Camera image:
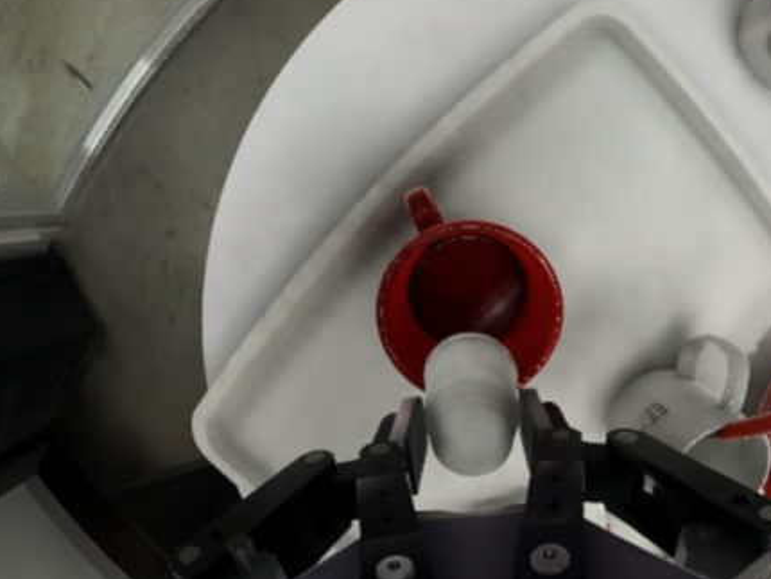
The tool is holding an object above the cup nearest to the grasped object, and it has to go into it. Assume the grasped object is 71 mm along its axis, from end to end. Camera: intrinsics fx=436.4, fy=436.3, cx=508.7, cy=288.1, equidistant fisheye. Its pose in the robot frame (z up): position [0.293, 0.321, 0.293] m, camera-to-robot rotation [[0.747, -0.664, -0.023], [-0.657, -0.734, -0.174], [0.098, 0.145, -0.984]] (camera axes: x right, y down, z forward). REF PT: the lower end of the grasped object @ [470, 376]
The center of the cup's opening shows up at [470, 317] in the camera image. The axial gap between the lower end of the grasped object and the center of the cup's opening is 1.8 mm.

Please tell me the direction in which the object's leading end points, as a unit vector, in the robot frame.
[0.01, 0.00, -1.00]
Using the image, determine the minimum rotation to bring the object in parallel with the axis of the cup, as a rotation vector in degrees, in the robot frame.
[0, 0, 0]
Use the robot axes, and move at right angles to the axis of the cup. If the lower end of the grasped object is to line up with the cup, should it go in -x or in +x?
+x
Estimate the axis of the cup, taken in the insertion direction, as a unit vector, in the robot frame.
[0.00, 0.00, -1.00]
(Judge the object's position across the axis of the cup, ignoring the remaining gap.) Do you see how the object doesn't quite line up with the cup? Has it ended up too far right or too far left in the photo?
It's ended up too far left.
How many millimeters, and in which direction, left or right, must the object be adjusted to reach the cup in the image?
1.3 mm, right
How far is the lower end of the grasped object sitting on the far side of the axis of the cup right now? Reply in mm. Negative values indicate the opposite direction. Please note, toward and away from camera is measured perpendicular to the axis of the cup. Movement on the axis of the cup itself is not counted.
29.5
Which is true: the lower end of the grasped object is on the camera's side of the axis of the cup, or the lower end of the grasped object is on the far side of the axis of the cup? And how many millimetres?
29.5 mm to the far side
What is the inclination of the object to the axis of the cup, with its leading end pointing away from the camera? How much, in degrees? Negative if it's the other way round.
0
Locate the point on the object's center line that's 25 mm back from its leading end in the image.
[471, 396]
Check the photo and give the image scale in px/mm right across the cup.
2.1
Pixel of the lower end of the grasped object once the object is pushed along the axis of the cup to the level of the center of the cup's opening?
[470, 375]
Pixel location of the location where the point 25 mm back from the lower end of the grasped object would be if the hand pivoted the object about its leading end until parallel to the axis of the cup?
[471, 396]
